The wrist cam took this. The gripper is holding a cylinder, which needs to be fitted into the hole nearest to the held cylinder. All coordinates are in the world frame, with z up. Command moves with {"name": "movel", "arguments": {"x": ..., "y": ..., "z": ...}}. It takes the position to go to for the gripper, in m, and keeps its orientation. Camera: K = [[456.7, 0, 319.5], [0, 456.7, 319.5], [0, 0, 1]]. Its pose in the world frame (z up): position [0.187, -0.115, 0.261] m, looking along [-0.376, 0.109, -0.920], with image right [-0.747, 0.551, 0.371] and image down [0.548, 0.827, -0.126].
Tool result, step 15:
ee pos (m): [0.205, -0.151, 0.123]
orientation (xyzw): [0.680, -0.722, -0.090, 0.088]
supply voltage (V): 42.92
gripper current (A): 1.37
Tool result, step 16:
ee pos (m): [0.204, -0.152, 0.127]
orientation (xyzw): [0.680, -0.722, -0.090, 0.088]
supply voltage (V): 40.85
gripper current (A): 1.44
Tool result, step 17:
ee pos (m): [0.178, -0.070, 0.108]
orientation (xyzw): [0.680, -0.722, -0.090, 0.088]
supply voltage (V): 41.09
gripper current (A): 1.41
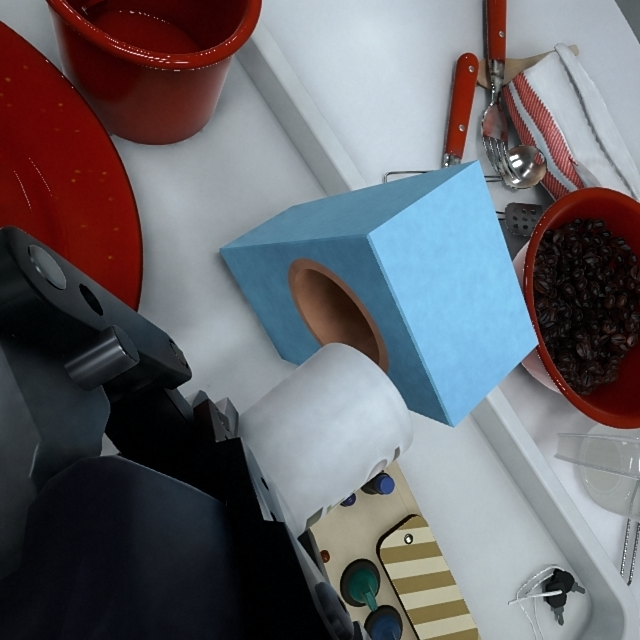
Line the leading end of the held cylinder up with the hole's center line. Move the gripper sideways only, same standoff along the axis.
{"name": "movel", "arguments": {"x": 0.178, "y": -0.095, "z": 0.091}}
